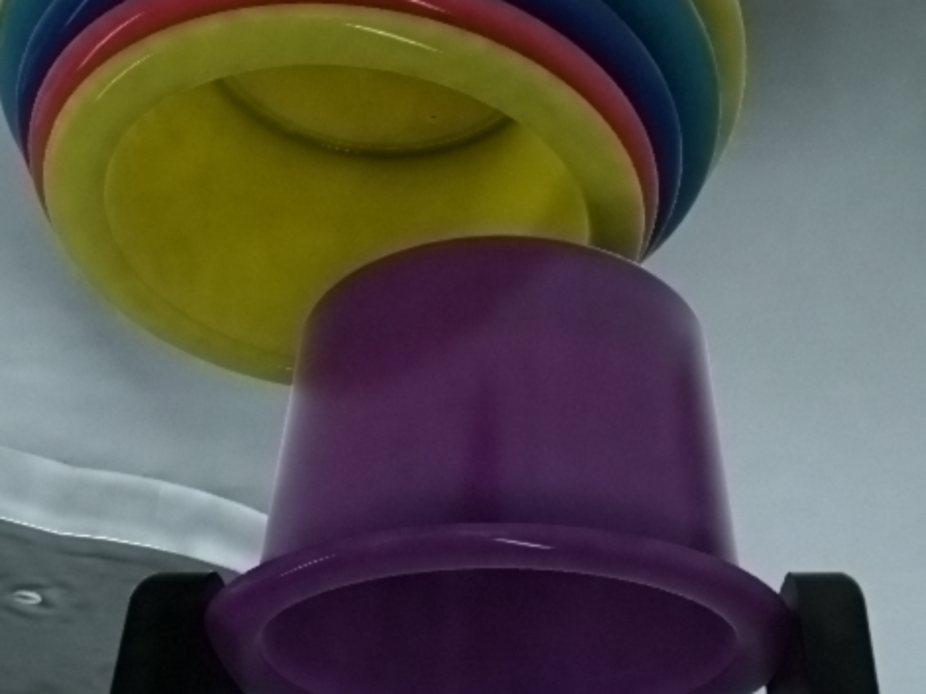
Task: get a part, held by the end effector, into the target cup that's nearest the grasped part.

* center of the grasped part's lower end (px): [504, 344]
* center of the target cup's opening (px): [350, 249]
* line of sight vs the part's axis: 56.6°
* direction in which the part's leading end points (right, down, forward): [-0.01, -0.82, 0.58]
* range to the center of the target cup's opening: 13.8 cm
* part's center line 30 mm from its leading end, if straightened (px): [502, 581]
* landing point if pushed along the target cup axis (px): [504, 325]
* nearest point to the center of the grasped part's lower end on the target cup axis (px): [348, 269]

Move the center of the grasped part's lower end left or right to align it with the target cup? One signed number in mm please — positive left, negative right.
18.3

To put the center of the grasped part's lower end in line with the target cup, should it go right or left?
left

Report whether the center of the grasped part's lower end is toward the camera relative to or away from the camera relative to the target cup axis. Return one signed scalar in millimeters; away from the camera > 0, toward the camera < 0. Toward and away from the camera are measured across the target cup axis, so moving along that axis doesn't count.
13.3

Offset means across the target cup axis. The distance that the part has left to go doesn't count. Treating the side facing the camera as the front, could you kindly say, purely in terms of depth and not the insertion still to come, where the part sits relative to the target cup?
Behind it
